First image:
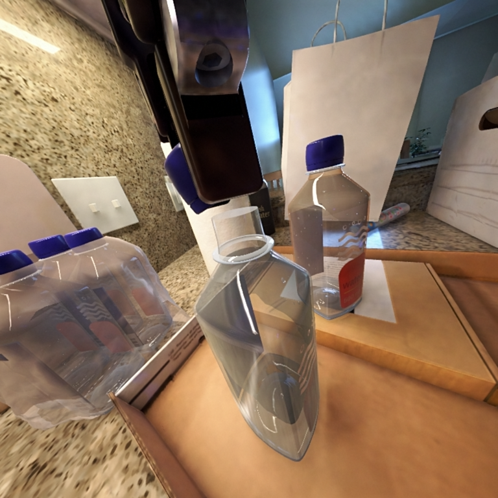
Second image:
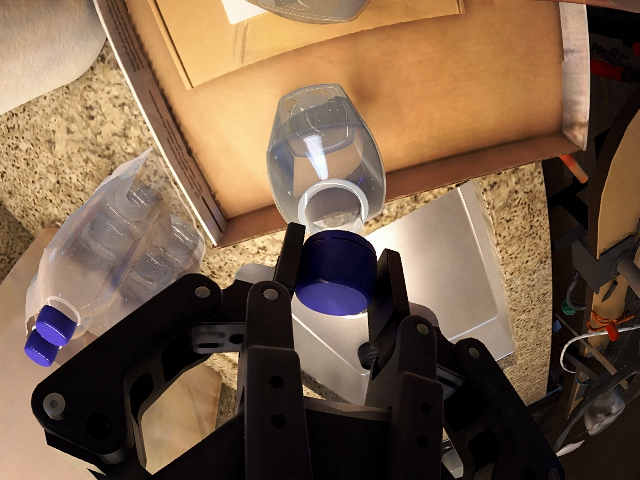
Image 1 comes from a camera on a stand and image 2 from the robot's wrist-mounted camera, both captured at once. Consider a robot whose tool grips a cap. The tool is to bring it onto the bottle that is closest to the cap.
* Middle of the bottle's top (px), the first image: (234, 212)
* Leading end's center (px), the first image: (224, 197)
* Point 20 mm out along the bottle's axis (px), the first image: (222, 166)
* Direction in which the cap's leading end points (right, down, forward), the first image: [0.52, 0.78, 0.36]
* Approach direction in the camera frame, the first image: [0.21, 0.90, 0.39]
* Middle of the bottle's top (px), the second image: (337, 234)
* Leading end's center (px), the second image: (339, 252)
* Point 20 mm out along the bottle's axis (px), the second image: (342, 266)
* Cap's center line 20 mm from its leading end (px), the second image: (333, 295)
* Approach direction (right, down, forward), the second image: [-0.06, -0.60, 0.80]
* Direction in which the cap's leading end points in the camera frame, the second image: [0.15, -0.78, 0.61]
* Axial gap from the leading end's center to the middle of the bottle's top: 8 mm
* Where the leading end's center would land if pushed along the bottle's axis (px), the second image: (337, 240)
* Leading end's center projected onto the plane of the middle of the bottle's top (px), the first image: (229, 214)

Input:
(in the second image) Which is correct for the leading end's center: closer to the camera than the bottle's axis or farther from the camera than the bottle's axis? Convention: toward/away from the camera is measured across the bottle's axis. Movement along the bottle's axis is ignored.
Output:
Farther

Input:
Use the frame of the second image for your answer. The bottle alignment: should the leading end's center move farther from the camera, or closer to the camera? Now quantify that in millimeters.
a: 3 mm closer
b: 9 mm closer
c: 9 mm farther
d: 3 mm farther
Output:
a

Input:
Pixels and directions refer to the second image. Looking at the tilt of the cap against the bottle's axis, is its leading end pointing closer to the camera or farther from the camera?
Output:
Closer

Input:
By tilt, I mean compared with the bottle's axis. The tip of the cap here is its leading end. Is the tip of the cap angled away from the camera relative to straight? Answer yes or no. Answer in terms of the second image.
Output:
no

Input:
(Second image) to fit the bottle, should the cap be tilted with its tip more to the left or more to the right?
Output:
left

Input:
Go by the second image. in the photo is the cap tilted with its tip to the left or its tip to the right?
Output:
right
